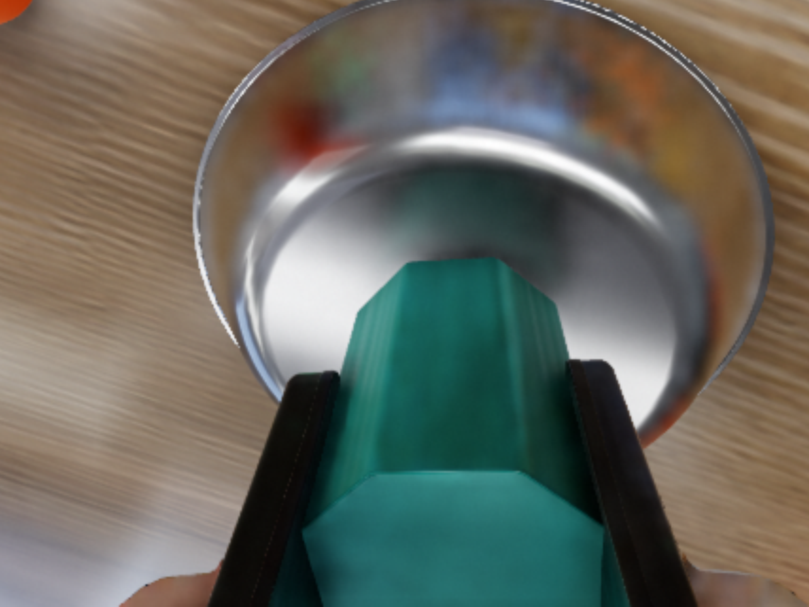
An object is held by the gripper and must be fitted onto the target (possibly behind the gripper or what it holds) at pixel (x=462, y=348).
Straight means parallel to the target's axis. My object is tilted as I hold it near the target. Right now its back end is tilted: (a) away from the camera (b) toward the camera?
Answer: b
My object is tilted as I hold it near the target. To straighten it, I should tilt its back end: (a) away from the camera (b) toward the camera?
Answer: a
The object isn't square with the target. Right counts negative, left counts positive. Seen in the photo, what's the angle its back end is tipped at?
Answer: -3°
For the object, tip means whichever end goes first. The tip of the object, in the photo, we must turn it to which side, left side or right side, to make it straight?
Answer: right
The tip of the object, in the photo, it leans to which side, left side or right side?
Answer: left
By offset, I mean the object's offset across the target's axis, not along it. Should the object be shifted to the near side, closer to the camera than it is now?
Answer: No
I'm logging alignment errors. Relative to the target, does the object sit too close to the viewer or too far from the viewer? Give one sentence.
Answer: It sits too close to the viewer.
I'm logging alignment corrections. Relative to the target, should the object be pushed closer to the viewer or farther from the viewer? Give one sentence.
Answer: It should be pushed farther from the viewer.
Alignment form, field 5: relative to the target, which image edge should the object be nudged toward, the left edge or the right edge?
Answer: Right edge
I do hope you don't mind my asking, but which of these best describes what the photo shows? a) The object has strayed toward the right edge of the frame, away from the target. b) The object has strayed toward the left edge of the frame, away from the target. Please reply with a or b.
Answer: b
